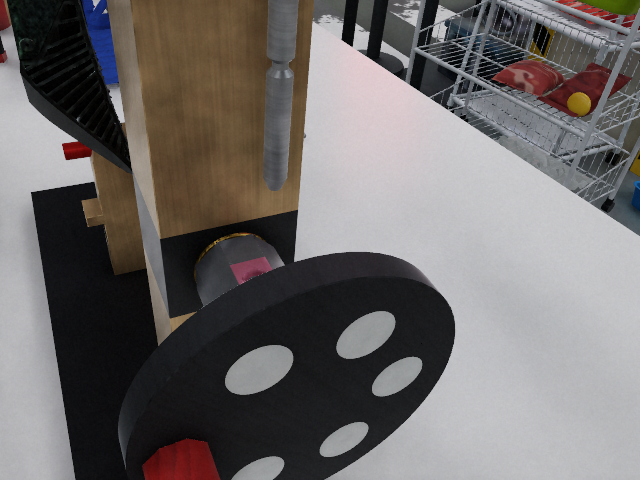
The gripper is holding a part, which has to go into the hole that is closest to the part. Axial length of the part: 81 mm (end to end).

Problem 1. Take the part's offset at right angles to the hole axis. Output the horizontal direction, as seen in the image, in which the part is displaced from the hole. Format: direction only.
right
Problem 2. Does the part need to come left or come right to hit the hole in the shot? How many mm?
Left, 4 mm
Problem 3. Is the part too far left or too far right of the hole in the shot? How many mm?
Right, 4 mm
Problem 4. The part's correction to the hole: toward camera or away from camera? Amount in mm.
Toward camera, 1 mm.
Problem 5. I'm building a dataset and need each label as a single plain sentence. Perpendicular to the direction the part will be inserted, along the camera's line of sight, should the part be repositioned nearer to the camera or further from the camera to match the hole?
It should be repositioned nearer to the camera.
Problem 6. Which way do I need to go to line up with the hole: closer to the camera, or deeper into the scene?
Closer to the camera.
